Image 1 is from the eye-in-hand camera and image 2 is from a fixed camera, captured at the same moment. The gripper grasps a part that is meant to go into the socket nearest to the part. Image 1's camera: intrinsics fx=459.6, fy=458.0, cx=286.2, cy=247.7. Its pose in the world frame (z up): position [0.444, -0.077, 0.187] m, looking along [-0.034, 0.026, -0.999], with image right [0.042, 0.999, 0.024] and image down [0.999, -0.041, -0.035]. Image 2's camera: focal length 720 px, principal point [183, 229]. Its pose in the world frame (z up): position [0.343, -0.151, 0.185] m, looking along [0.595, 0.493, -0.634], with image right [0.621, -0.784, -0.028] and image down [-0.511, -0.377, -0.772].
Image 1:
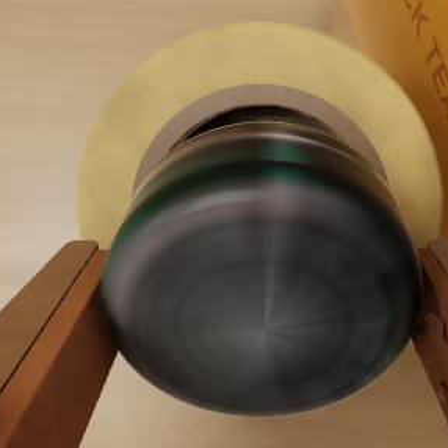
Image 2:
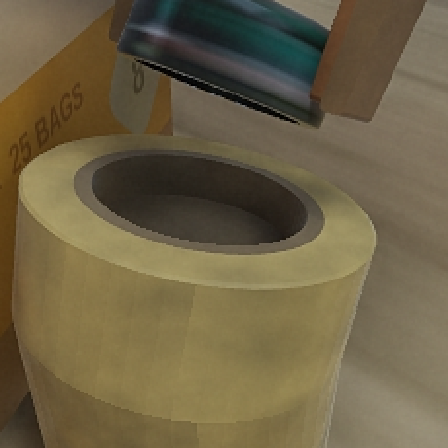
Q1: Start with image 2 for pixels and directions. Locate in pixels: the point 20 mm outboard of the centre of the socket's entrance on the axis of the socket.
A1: [217, 98]
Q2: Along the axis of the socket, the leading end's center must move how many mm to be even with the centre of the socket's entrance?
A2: 21.0 mm
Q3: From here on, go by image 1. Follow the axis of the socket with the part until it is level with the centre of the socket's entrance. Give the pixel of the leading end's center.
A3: [266, 223]
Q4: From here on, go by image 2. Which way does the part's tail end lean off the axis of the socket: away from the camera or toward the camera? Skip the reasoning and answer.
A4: Away
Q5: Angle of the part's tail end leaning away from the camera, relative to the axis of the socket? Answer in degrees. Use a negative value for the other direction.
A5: +17
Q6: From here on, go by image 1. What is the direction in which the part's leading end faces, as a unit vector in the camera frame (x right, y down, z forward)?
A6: [-0.04, -0.57, 0.82]
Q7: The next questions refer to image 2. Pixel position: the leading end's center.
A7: [217, 92]
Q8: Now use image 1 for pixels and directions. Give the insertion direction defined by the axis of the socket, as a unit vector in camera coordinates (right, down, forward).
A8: [-0.04, -0.26, 0.96]
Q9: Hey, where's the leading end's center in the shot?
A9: [265, 252]
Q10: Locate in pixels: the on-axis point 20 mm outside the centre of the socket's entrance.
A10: [261, 247]
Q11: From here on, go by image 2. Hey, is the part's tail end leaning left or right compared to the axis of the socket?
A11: Right
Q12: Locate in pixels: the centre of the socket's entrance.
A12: [200, 194]
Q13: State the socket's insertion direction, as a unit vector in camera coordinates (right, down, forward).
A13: [-0.15, 0.89, 0.43]
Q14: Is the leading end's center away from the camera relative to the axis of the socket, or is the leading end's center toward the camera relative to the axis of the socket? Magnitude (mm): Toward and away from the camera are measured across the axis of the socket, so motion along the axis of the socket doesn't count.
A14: Away, 0.8 mm
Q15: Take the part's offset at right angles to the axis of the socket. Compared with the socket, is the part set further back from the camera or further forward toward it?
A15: Further back
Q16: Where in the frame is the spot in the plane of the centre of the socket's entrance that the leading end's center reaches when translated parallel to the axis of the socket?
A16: [199, 192]
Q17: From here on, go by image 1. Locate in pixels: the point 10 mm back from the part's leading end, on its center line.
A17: [266, 295]
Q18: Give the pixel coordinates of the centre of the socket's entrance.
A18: [262, 221]
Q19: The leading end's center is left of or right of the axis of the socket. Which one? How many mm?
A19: Right, 0.6 mm
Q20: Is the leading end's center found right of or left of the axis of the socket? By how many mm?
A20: Right, 0.6 mm
